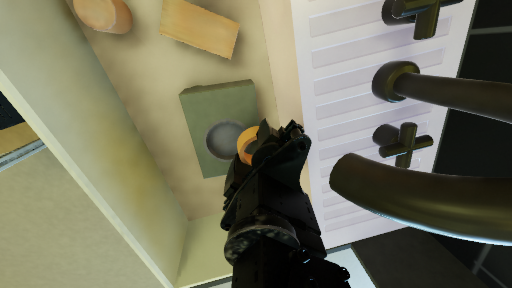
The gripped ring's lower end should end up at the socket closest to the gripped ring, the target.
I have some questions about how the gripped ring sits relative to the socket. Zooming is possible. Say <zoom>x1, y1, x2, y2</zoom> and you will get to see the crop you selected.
<zoom>130, 40, 310, 220</zoom>
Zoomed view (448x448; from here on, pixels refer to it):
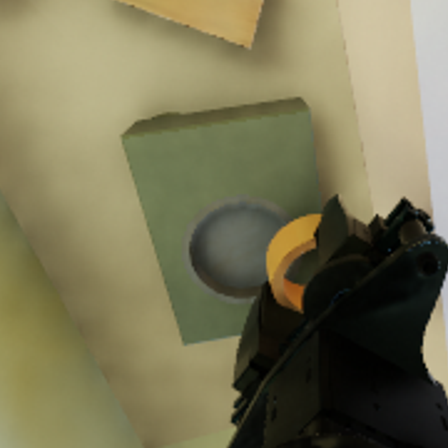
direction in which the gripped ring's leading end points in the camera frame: [-0.22, -0.59, 0.77]
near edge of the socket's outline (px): (233, 203)
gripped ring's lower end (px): (314, 255)
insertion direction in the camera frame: [-0.14, -0.44, 0.89]
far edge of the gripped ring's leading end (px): (317, 292)
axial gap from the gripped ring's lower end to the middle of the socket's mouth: 10 mm
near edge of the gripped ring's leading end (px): (311, 214)
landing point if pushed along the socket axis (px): (311, 245)
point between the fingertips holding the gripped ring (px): (318, 261)
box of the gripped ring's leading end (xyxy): [266, 213, 361, 293]
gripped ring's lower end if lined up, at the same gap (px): (243, 263)

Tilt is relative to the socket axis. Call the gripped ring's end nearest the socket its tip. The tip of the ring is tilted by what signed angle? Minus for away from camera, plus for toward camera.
+12°
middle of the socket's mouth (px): (243, 252)
